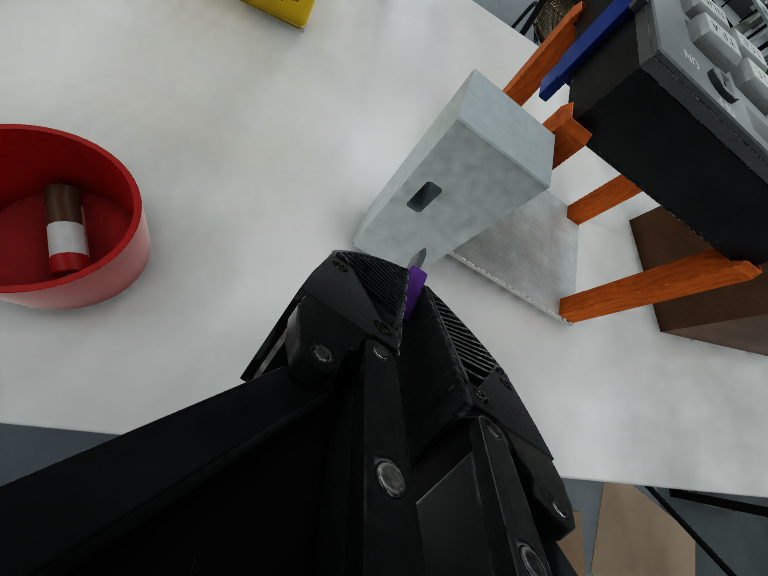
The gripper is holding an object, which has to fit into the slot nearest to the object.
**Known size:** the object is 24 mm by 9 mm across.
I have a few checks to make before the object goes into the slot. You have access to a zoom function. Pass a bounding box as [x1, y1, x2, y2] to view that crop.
[350, 160, 490, 300]
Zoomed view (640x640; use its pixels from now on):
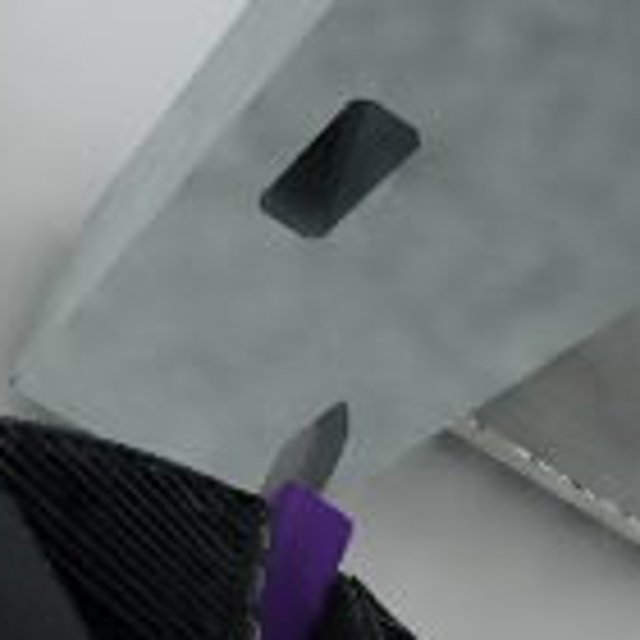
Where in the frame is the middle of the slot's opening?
[335, 173]
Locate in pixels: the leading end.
[326, 415]
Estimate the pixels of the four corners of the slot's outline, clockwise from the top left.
[360, 90], [428, 137], [314, 245], [252, 205]
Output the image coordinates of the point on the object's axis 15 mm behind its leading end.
[279, 515]
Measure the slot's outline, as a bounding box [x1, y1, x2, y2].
[252, 90, 428, 245]
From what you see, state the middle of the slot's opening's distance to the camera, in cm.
18.3 cm
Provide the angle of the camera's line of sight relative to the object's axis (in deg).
51°
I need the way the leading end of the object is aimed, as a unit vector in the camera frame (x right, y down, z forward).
[0.39, -0.77, 0.50]
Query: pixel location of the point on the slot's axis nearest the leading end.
[263, 382]
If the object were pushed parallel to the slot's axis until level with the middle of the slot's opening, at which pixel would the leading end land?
[393, 205]
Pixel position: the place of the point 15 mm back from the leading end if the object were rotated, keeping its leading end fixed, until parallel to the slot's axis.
[291, 524]
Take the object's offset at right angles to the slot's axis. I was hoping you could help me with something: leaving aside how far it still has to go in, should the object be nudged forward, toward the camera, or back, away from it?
forward
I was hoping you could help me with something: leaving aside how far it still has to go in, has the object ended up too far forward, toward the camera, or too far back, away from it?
back
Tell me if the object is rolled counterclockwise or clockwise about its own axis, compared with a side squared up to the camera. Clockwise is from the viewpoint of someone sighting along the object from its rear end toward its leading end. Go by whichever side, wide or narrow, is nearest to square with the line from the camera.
Clockwise
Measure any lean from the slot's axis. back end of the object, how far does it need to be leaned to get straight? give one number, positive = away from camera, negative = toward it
+4°
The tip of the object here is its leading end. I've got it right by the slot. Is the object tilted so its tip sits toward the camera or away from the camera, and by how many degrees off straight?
Tip away from the camera, 4°
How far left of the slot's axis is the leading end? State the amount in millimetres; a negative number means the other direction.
-7.9
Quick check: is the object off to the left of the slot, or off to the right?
It's off to the right.
